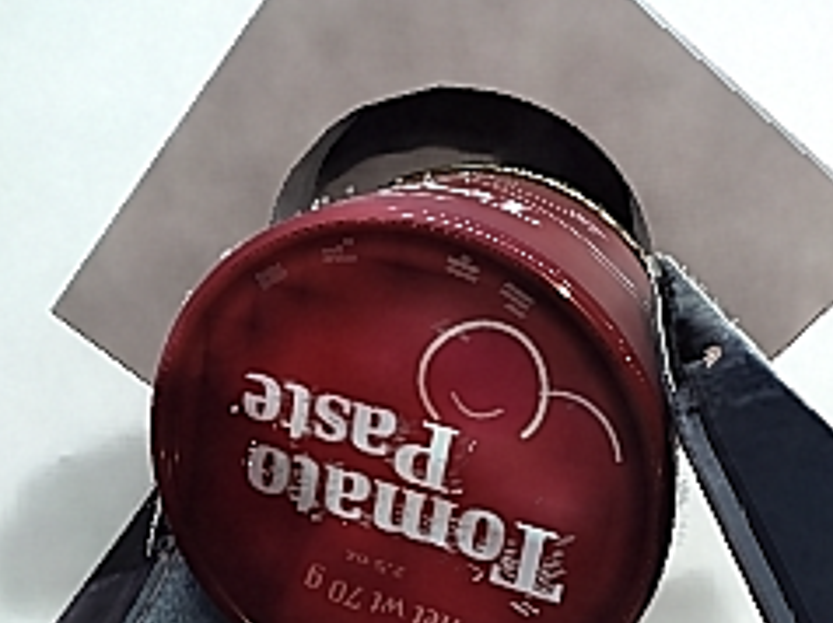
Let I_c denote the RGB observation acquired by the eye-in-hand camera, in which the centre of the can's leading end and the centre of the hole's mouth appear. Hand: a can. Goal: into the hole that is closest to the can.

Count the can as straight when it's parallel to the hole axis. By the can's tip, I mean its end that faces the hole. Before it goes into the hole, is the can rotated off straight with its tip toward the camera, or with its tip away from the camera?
It's rotated with its tip away from the camera.
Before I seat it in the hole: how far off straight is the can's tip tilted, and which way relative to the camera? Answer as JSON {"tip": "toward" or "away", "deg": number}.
{"tip": "away", "deg": 4}
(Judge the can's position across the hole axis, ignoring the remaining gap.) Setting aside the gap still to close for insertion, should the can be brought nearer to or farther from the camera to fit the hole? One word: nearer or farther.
nearer
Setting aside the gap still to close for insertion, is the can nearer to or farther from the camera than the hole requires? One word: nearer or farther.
farther
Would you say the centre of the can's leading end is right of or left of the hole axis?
right
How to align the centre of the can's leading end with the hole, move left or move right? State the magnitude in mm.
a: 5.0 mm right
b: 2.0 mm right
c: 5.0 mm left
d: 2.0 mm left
c
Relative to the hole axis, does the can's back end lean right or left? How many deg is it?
10 degrees left
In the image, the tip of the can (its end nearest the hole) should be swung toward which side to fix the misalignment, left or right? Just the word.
left
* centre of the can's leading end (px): [479, 360]
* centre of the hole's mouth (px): [458, 285]
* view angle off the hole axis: 19 degrees
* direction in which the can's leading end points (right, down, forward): [0.26, -0.20, 0.95]
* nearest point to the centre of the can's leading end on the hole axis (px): [454, 302]
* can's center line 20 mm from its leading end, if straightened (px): [468, 429]
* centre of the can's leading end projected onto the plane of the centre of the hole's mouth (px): [482, 340]
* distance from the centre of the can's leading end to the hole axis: 9.1 mm
